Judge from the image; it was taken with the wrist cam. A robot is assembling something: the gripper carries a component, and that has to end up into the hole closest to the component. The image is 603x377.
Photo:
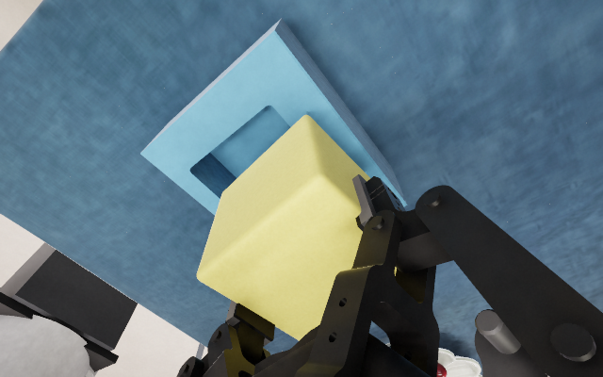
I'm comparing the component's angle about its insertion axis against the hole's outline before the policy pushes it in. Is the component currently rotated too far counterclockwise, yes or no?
Yes.
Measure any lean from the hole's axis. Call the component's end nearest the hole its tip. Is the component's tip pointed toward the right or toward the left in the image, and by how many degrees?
Toward the left, 3°
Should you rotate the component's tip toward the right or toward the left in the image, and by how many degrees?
Toward the right, 3°
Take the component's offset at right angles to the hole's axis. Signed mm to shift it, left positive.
25.2 mm
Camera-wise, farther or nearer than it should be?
Nearer
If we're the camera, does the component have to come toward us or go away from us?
away from us
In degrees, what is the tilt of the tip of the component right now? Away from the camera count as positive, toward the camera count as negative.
+4°
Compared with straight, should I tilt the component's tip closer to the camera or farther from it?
Closer to the camera.
